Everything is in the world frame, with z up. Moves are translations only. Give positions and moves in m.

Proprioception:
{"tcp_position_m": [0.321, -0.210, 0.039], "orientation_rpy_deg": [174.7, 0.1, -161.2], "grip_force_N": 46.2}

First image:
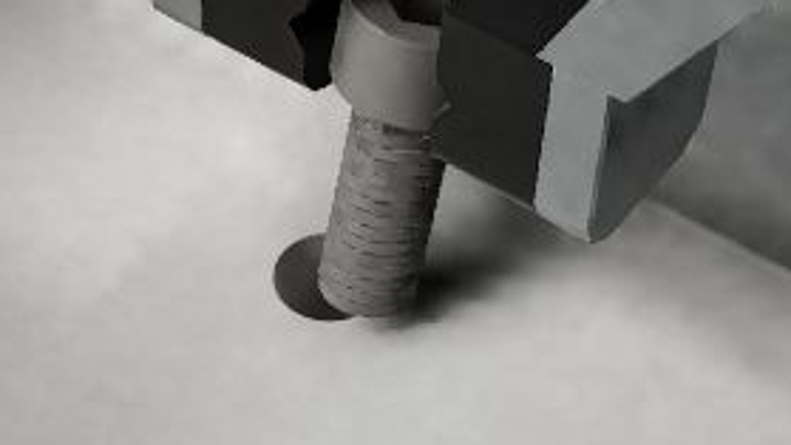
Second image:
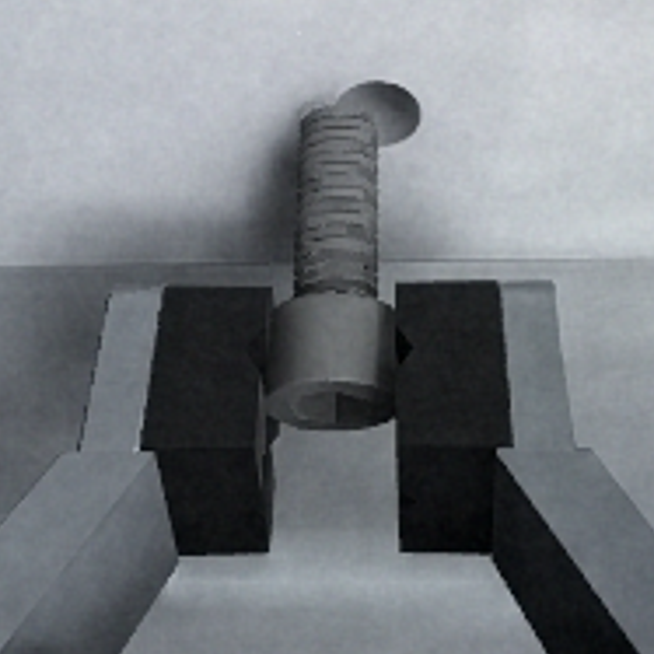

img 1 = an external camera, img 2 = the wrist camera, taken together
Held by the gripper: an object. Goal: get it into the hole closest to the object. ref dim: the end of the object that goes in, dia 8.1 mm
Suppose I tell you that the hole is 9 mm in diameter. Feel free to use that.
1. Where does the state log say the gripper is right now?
[0.321, -0.210, 0.039]

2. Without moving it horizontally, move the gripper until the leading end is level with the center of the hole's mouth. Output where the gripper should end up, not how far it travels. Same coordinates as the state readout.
[0.321, -0.210, 0.037]

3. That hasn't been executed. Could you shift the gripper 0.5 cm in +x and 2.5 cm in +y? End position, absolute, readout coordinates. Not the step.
[0.326, -0.185, 0.039]

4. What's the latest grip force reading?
46.2 N
